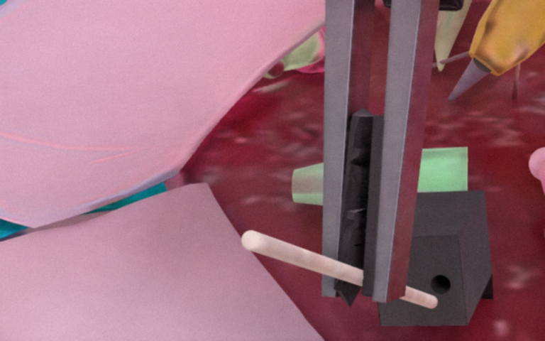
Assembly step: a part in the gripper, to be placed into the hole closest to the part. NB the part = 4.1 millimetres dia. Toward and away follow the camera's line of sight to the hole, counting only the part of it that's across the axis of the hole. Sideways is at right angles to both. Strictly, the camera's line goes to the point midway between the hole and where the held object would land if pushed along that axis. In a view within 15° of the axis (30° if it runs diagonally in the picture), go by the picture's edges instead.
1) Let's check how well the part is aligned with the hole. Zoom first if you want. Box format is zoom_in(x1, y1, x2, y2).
zoom_in(390, 241, 490, 341)
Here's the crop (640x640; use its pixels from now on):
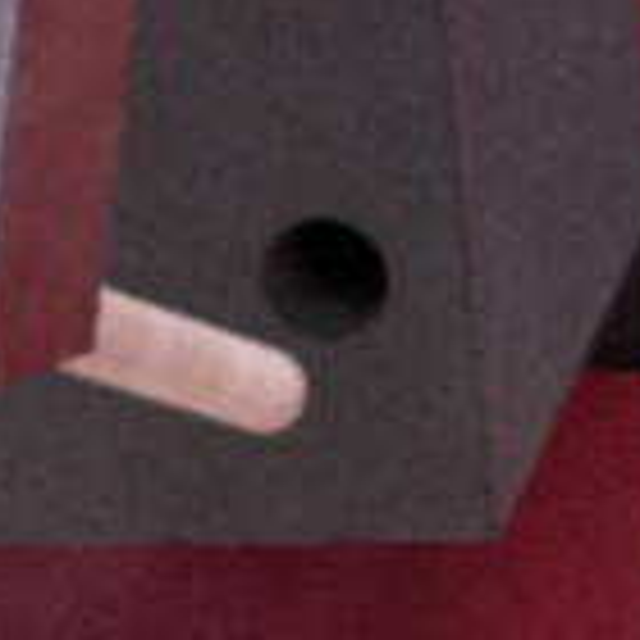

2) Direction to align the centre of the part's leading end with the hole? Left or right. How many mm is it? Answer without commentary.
Left, 0.2 mm

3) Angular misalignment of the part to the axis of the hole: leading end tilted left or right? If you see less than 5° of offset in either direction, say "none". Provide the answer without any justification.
Right

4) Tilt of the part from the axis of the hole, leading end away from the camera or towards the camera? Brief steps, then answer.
Leading end at (266, 391)
30 mm back along its center line: (130, 345)
If it were straight, that would be at (136, 623)
The difference has a component of 212.7 px towards the camera
At about 19.19 px/mm, that's 212.7 / 19.19 = 11.1 mm
Its tail end leans asin(11.1 / 30) = 22° that way, so its leading end points away from the camera
Final answer: Away

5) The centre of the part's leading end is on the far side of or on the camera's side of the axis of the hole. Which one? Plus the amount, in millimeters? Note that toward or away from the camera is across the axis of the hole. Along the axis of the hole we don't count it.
Far side, 0.2 mm

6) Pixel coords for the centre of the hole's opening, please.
(324, 279)

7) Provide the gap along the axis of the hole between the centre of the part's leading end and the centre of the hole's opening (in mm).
15.1 mm

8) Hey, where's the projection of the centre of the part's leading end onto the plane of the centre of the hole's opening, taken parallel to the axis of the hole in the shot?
(326, 284)

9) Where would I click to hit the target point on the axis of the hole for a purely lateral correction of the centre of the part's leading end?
(264, 385)
